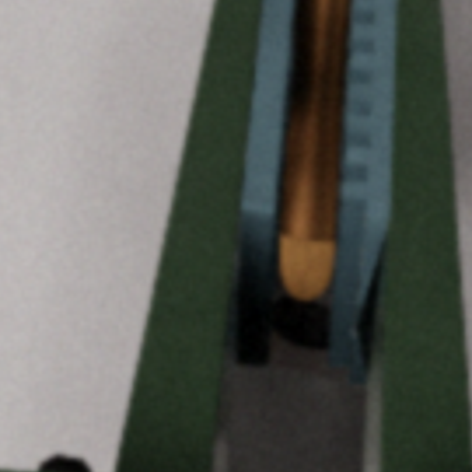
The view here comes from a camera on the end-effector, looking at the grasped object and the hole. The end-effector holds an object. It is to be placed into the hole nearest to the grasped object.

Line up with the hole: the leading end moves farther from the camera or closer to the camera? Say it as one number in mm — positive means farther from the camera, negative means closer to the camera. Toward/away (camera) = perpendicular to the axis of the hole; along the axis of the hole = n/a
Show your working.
Leading end at (303, 300), hole at (305, 322)
Gap along the axis ≈ 1.2 mm
Pushed straight in, it lands at (301, 308)
Its miss has a component of 11.5 px farther from the camera
Scale that way ≈ 5.22 px/mm
Offset = 11.5 / 5.22 = 2.2 mm
Answer: -2.2
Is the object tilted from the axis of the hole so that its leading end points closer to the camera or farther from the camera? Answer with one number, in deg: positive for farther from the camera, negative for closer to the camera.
-7
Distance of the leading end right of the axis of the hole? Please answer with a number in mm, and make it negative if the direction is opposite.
-1.1
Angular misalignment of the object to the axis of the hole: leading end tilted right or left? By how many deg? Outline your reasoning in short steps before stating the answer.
Leading end at (303, 300)
30 mm back along its center line: (323, 59)
If it were straight, that would be at (382, 88)
The difference has a component of 65.4 px left
At about 9.32 px/mm, that's 65.4 / 9.32 = 7.0 mm
Its tail end leans asin(7.0 / 30) = 13° that way, so its leading end points right
Answer: right, 13°
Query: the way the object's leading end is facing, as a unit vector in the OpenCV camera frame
[-0.06, 0.90, 0.44]
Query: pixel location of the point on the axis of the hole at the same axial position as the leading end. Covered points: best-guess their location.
(308, 314)
